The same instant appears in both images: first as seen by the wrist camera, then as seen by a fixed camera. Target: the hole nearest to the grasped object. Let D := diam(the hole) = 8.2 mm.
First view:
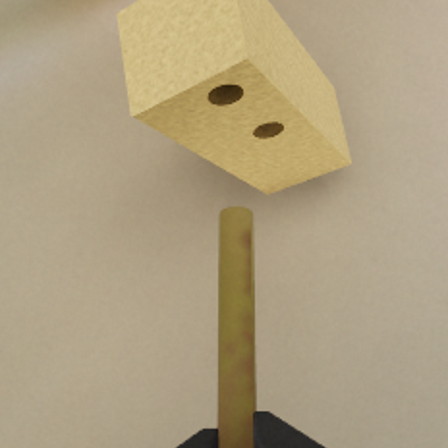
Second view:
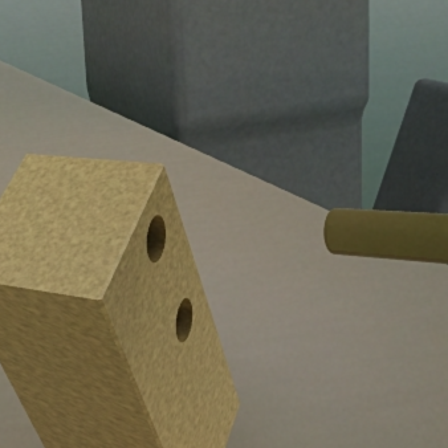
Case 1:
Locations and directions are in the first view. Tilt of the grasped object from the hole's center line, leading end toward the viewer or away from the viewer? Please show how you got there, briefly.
If it were straight, the grasped object would be seen about 70° from end-on
It's seen about 65° from end-on
Its tail end leans 70 - 65 = 5° toward the viewer, so its leading end points away from the viewer
=> away

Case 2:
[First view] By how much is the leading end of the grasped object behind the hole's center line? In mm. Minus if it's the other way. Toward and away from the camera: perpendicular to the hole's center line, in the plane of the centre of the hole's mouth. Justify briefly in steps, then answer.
The first view: leading end at (236, 213), hole at (225, 95)
The second view: leading end at (333, 231), hole at (156, 238)
Let g be the gap along the axis, d the offset away from the first view's camera, and s the offset to the right in the first view
s ≈ -2.2 mm
In the first view it looks 22.2 mm out along the axis: 0.85 g + 0.53 d + 0.01 s = 22.2
In the second view it looks -4.3 mm across the axis (down is positive): 0.91 d - 0.41 s = -4.3
Solving: g = 29.7 mm, d = -5.7 mm
=> -5.7

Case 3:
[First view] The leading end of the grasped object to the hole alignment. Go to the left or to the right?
right

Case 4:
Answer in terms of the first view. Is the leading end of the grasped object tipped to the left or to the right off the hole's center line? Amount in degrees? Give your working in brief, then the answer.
Leading end at (236, 213)
30 mm back along its center line: (236, 363)
If it were straight, that would be at (262, 362)
The difference has a component of 25.2 px to the left
At about 5.38 px/mm, that's 25.2 / 5.38 = 4.7 mm
Its tail end leans asin(4.7 / 30) = 9° that way, so its leading end points to the right
=> 9° right

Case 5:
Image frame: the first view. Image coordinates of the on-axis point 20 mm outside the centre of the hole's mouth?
(240, 178)

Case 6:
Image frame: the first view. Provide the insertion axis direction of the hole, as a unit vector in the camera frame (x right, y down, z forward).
[-0.17, -0.96, 0.21]

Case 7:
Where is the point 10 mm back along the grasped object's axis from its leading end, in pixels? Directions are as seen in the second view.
(401, 235)

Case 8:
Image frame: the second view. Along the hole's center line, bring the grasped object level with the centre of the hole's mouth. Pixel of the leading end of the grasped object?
(148, 212)

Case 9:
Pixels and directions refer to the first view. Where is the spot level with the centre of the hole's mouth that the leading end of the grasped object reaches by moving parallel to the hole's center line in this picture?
(212, 82)
